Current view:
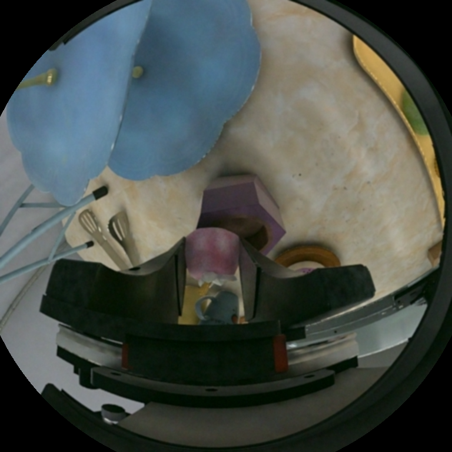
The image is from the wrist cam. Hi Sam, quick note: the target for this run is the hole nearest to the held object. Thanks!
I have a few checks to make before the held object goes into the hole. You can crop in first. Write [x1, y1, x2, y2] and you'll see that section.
[100, 180, 290, 370]
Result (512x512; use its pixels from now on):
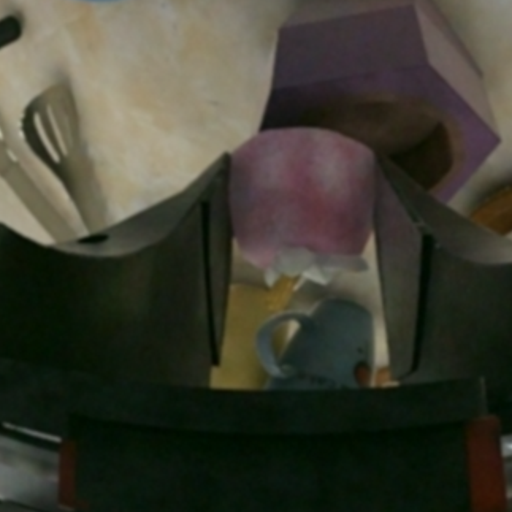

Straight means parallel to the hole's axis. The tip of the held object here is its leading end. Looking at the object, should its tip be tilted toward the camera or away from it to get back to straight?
away

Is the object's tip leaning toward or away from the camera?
It's leaning toward the camera.

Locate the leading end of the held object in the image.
(302, 170)

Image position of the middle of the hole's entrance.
(370, 162)

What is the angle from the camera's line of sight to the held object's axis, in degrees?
59

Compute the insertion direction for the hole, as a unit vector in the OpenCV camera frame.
[-0.02, -0.74, 0.67]

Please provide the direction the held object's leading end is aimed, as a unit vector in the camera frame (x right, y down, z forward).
[-0.02, -0.80, 0.59]

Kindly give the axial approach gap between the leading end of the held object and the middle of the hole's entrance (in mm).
3.8

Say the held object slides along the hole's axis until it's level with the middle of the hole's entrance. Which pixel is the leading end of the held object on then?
(303, 162)

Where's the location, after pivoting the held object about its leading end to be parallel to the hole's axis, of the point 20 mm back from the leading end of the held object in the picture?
(301, 220)

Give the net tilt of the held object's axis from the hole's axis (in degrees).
6
